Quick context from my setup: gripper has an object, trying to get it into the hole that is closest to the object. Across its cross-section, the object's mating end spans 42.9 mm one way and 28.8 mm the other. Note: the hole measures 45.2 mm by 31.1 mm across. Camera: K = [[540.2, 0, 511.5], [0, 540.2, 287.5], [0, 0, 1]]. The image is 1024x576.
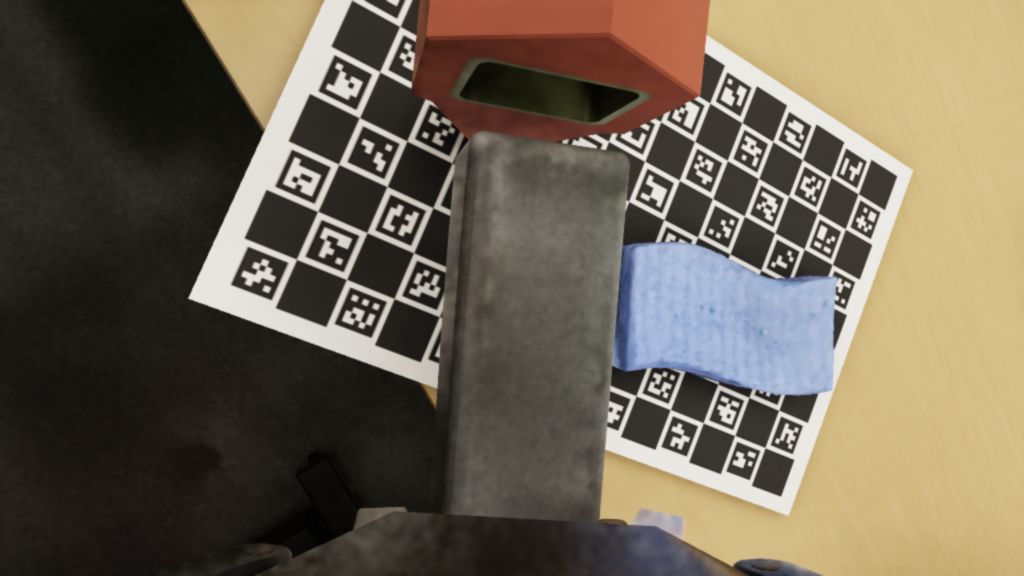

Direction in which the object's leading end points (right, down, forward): [0.09, -1.00, -0.01]
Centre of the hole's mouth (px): (545, 96)
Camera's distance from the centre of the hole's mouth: 16.2 cm
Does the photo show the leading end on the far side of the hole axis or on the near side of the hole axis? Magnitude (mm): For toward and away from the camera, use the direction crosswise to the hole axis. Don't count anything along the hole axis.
Near side, 5.3 mm
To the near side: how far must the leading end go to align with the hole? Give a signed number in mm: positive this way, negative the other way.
-5.3
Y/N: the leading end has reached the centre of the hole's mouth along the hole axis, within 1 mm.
No
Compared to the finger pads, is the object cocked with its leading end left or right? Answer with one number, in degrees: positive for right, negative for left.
4
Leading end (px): (539, 151)
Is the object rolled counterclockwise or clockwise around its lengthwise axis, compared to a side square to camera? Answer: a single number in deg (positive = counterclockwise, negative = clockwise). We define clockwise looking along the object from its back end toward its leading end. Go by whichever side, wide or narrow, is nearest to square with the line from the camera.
-16
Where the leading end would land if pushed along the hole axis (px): (545, 89)
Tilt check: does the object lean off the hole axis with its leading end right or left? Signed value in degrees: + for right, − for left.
-1
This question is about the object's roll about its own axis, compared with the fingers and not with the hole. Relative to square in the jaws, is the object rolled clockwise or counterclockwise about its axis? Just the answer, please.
Clockwise
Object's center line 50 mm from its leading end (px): (523, 333)
